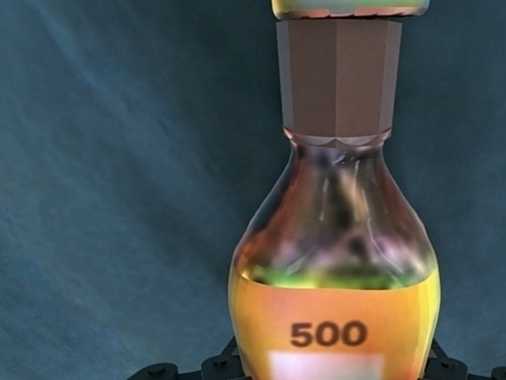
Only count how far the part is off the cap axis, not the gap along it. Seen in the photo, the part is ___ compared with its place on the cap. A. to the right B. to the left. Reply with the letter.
B

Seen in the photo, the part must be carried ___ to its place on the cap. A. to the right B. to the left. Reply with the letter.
A

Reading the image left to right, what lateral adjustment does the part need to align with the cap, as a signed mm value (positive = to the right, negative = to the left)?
+2.5 mm

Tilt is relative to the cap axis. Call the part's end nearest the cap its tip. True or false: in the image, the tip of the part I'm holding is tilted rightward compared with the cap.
True

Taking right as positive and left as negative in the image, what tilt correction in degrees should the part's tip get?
-2°
